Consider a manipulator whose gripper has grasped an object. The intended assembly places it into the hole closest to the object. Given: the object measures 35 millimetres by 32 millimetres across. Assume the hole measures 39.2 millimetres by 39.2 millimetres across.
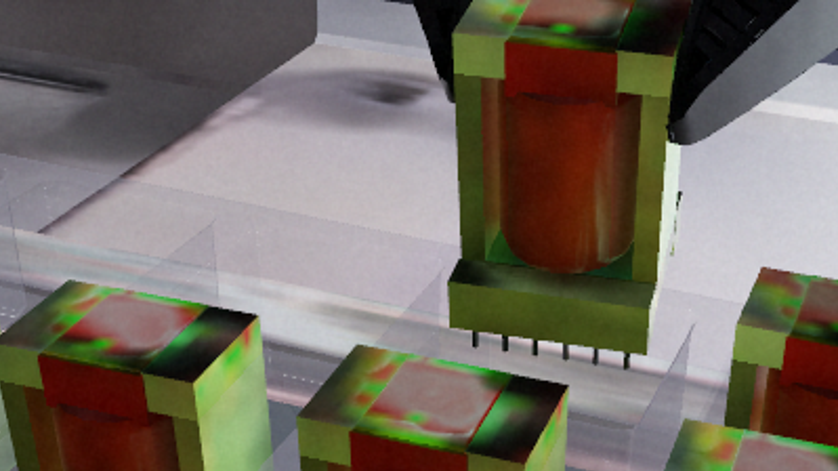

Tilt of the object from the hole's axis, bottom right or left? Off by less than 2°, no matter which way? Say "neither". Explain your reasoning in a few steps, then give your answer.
Bottom at [569, 303]
50 mm back along its center line: [575, 28]
If it were straight, that would be at [582, 15]
The difference has a component of 6.6 px left
At about 6.7 px/mm, that's 6.6 / 6.7 = 1.0 mm
Its rear end leans asin(1.0 / 50) = 1° that way, so its bottom points right
=> neither

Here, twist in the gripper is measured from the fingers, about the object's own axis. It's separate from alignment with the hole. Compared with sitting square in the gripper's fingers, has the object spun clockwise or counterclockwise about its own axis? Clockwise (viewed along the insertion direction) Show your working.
Across its bottom, its midline runs from [495, 293] to [644, 314]
Square in the fingers, that would run from [498, 288] to [642, 319]
So it's rolled about 7° counterclockwise
=> counterclockwise

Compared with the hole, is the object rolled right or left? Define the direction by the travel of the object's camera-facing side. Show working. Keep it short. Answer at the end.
Across its bottom, its midline runs from [495, 293] to [644, 314]
Matched to the hole, that would run from [498, 288] to [642, 320]
So it's rolled about 8° right
=> right

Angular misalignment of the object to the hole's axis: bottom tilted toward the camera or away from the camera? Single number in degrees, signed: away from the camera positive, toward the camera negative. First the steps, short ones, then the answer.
If it were straight, the object would be seen about 60° from end-on
It's seen about 54° from end-on
Its rear end leans 60 - 54 = 6° toward the camera, so its bottom points away from the camera
=> 6

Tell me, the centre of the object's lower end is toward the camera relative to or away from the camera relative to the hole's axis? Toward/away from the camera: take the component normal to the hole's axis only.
away

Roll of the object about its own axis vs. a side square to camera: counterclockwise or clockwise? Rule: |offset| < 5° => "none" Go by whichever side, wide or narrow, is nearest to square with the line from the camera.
clockwise

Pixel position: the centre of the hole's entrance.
[556, 343]

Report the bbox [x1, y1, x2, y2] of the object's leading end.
[472, 244, 658, 370]

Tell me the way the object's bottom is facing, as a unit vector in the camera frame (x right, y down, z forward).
[-0.02, 0.78, 0.63]

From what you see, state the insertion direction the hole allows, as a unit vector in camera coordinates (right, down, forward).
[-0.04, 0.84, 0.54]

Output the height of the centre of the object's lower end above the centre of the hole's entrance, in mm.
5.6 mm

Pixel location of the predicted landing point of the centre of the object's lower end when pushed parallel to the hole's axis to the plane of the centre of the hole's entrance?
[568, 331]
